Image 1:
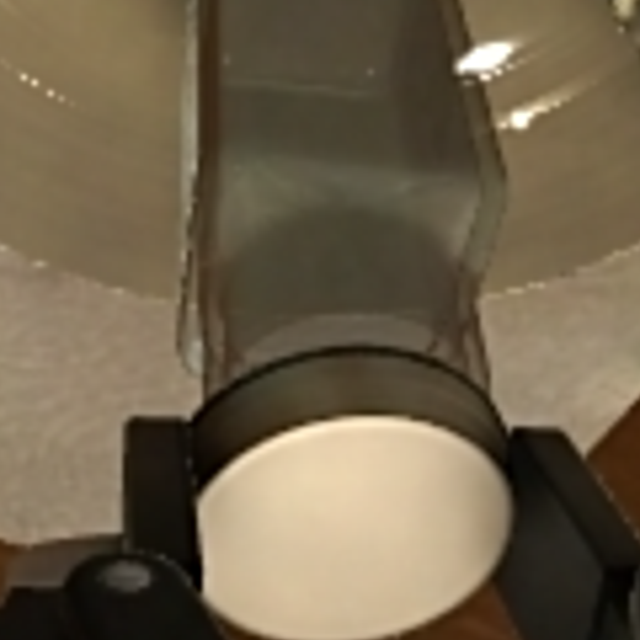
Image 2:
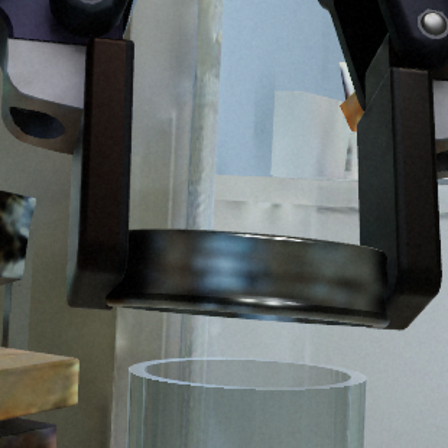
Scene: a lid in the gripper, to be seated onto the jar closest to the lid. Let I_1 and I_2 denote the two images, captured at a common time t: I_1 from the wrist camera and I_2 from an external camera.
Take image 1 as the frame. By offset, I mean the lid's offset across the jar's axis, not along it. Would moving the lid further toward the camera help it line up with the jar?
Yes
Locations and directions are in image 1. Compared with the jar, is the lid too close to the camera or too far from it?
Too far
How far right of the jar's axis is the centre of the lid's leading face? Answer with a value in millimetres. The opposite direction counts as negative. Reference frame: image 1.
-1.9
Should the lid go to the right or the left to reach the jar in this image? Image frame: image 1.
The right
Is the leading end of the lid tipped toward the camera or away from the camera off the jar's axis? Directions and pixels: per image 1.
Away
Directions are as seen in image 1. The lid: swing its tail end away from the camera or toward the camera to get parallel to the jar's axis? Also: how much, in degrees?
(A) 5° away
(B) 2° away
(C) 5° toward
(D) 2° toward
A
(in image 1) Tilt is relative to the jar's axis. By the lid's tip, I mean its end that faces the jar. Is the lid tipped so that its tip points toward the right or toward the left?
Its tip points toward the left.
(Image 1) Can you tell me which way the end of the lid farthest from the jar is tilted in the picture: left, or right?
Right
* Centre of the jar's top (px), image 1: (347, 402)
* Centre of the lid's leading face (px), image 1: (338, 475)
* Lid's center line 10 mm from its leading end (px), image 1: (348, 533)
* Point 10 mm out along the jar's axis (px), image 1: (352, 462)
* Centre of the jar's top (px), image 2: (247, 372)
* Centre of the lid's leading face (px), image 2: (246, 316)
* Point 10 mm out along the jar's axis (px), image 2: (249, 308)
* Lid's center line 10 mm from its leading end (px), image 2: (251, 251)
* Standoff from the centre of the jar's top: 9.1 mm
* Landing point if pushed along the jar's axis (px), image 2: (244, 375)
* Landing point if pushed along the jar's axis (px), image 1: (334, 421)
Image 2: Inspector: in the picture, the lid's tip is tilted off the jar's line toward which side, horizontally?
Left
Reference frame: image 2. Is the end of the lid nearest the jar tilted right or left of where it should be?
left
